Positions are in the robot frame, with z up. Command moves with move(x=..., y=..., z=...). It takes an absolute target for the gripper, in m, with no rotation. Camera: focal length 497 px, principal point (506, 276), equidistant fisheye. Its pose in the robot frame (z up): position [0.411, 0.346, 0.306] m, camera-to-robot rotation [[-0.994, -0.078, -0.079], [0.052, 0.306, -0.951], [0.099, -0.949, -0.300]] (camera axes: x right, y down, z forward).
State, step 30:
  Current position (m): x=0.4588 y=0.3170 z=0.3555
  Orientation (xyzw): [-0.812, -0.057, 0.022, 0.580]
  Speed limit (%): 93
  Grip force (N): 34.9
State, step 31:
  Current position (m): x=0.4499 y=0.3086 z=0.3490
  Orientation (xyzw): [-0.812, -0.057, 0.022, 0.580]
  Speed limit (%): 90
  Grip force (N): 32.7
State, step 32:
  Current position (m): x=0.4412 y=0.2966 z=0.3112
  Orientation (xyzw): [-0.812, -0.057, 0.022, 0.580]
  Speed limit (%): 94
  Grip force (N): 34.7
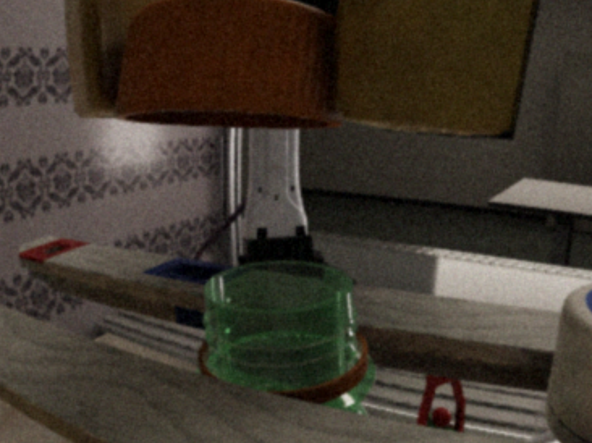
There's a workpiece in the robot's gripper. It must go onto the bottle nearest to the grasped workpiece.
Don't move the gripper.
move(x=0.4412, y=0.2966, z=0.3112)
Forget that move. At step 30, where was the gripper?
x=0.4588 y=0.3170 z=0.3555
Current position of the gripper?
x=0.4412 y=0.2966 z=0.3112
